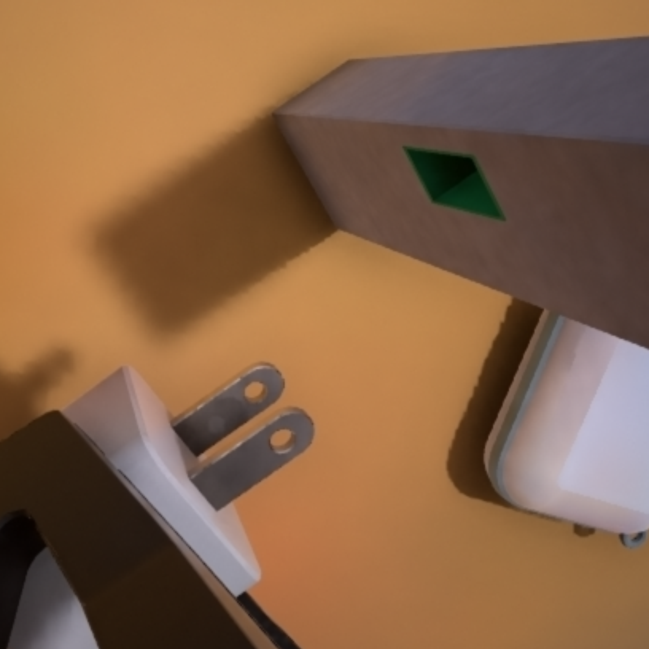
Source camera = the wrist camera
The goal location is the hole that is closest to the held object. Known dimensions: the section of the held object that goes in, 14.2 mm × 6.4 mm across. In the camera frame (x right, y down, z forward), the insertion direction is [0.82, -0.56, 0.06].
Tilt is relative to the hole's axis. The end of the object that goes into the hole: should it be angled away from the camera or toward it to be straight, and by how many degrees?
Away from the camera, 7°

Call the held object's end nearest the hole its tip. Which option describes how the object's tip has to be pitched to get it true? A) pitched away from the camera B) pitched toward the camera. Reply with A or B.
A

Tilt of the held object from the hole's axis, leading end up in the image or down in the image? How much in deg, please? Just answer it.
0°

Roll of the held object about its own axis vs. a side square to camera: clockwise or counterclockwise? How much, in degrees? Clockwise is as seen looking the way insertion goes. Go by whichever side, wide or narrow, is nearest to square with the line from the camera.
33° clockwise

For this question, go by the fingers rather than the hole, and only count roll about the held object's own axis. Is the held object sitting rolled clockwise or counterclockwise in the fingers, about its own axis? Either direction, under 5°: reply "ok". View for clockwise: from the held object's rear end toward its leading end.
counterclockwise

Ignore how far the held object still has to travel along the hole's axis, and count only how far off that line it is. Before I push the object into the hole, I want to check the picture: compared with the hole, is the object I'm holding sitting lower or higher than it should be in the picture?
lower

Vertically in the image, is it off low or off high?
Low

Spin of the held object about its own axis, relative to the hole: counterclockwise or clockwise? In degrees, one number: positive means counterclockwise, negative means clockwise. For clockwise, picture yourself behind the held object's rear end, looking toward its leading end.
-5

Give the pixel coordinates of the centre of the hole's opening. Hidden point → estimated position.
(451, 181)

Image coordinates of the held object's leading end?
(294, 393)

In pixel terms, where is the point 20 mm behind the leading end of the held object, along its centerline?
(167, 481)

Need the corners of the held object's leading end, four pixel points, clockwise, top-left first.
(268, 355), (288, 382), (322, 434), (301, 405)

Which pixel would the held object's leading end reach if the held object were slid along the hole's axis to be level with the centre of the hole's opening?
(503, 246)

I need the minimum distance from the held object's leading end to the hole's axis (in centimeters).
1.09
